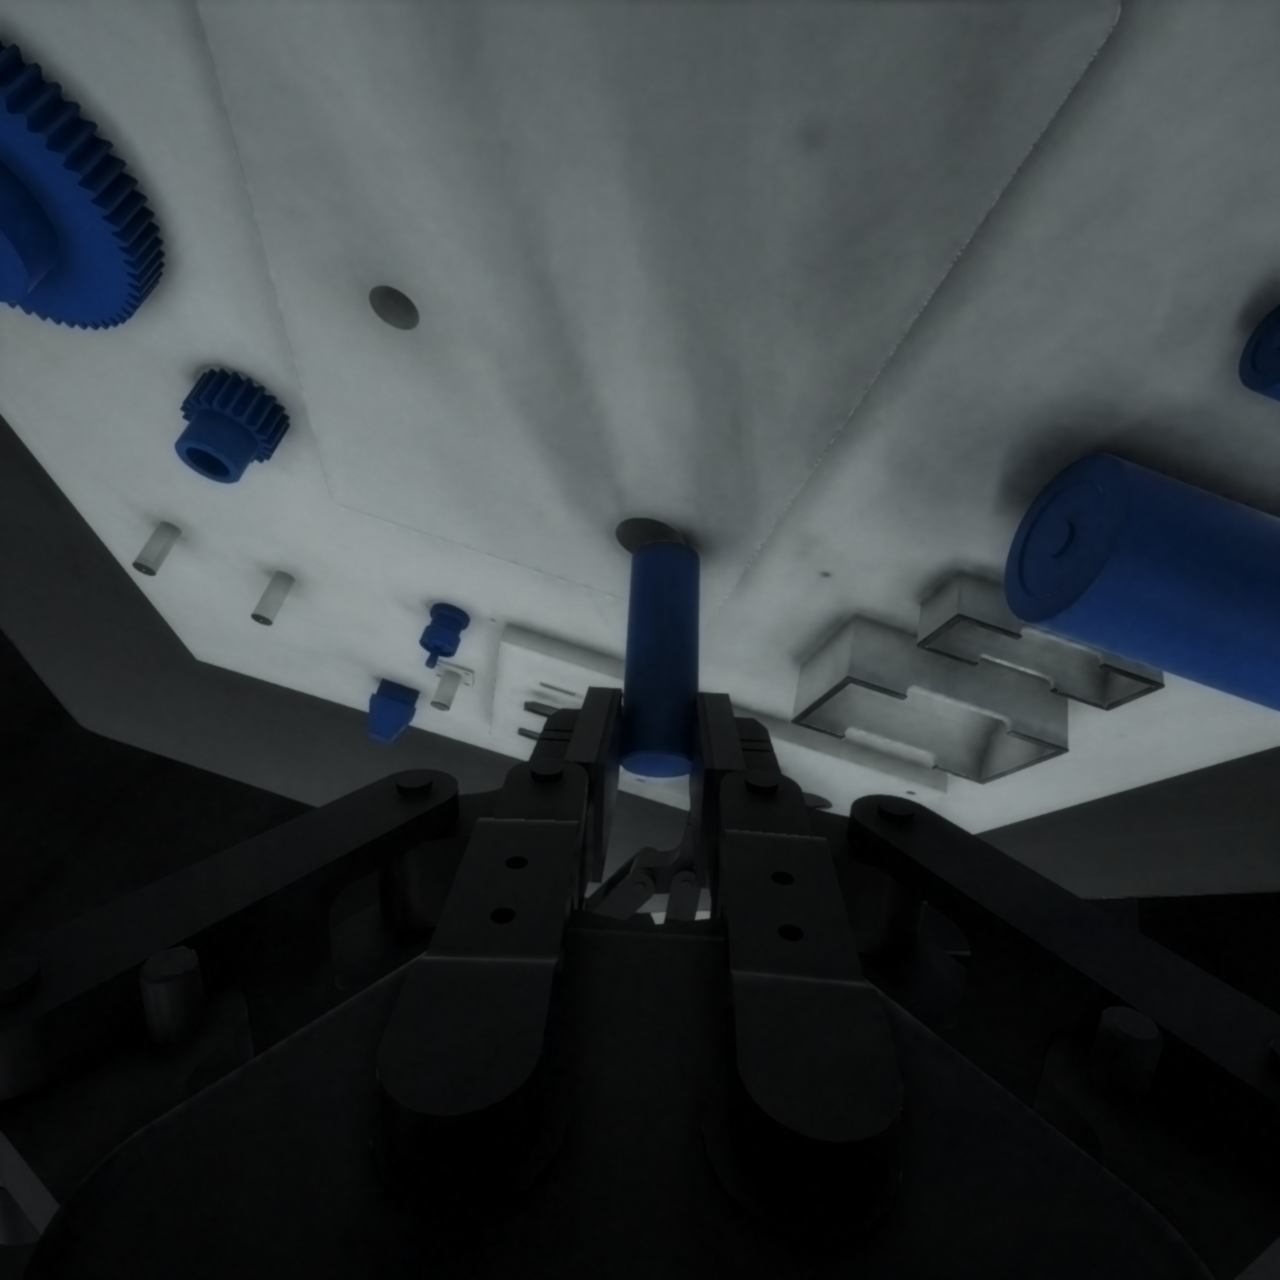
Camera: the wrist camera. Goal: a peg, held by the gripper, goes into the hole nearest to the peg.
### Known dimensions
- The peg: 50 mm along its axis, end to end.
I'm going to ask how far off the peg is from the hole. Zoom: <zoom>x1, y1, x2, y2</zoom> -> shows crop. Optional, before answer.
<zoom>530, 420, 930, 820</zoom>
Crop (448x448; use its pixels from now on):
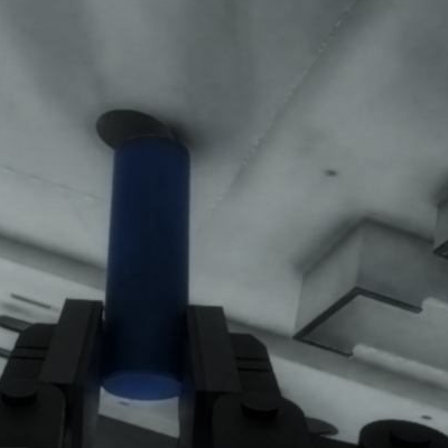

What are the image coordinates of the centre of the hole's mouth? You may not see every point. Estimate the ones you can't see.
(134, 135)

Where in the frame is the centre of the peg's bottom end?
(152, 155)

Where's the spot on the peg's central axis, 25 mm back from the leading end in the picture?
(147, 262)

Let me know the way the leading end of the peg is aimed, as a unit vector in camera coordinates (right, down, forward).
[0.05, -0.88, 0.46]

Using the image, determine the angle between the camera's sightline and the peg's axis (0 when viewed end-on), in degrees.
56°

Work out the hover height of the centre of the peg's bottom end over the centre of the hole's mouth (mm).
4 mm

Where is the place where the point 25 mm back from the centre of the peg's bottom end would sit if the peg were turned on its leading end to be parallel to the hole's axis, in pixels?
(123, 259)

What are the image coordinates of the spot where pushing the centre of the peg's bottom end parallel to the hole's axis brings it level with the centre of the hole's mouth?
(156, 139)

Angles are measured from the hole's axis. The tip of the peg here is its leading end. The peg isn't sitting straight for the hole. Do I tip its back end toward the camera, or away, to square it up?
Away

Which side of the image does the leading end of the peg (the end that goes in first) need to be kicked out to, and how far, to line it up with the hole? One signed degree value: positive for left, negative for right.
-11°

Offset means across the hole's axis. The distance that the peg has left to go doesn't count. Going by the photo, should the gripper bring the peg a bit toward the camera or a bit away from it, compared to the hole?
A bit away from the camera, 1 mm.

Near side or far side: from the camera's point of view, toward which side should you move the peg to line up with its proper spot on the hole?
Far side
